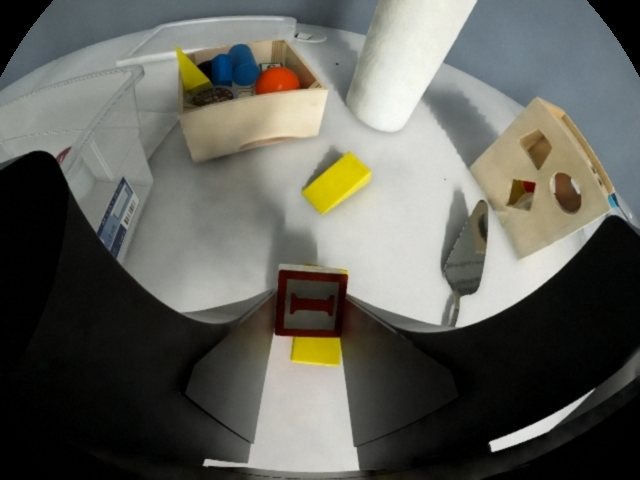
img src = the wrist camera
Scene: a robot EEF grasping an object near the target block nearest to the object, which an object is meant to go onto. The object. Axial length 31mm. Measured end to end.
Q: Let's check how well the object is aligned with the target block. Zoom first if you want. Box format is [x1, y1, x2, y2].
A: [180, 190, 390, 400]
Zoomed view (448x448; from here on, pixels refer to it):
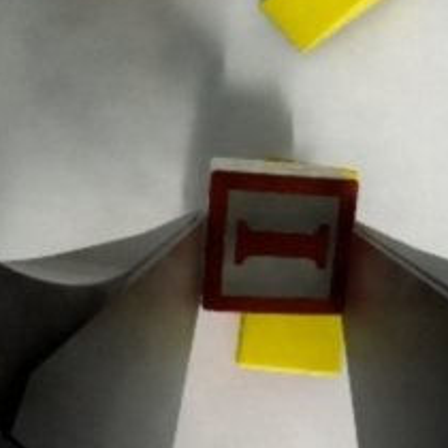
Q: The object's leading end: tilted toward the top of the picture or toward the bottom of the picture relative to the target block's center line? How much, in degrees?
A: 23° up
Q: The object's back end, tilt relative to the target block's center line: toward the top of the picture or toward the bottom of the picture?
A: Down
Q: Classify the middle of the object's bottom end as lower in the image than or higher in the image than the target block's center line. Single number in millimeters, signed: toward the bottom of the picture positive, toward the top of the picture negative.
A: -10.8
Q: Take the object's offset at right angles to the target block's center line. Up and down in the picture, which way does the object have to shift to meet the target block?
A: Down
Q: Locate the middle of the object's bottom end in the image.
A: (265, 218)
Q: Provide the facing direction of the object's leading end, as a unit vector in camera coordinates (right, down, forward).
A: [-0.16, 0.00, 0.99]
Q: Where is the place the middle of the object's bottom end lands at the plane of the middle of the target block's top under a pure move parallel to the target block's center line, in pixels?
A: (260, 225)
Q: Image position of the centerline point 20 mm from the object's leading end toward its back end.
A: (274, 237)
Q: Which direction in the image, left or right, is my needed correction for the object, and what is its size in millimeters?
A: Right, 11.4 mm
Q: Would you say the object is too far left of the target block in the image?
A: Yes
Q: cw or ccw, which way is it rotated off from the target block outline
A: ccw
